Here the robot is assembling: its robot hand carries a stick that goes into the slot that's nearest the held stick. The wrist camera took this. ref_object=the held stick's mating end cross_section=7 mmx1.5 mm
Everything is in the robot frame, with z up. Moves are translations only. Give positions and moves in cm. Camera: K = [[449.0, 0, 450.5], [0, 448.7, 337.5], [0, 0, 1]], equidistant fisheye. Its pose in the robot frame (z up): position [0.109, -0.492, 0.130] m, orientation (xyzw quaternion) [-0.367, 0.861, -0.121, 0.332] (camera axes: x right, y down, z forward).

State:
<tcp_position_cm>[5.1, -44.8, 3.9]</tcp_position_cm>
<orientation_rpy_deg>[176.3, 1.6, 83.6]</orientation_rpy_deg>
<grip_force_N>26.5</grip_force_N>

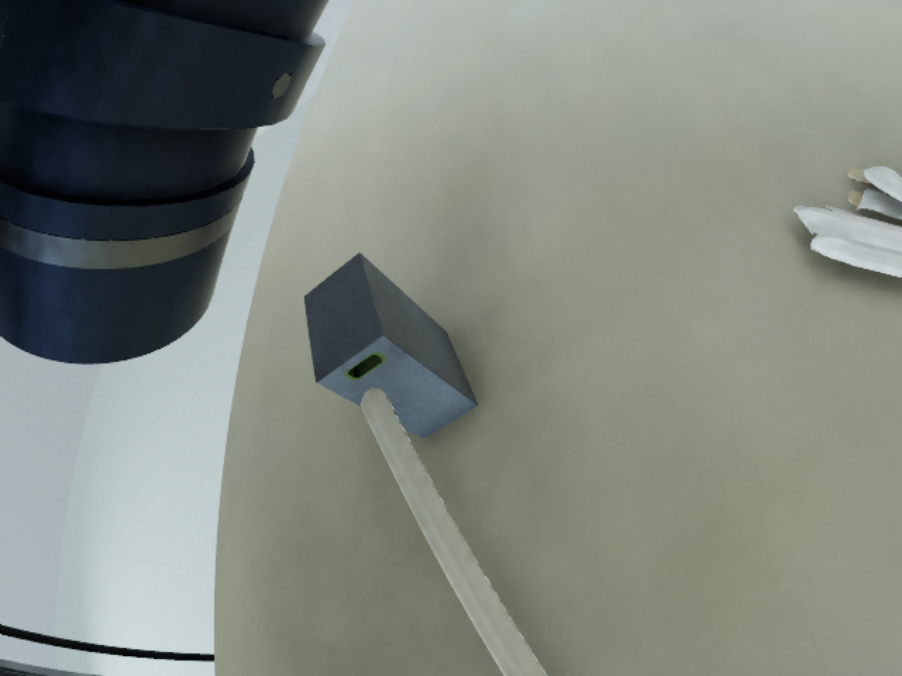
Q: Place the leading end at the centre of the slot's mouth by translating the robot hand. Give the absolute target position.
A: [6.2, -45.0, 3.6]
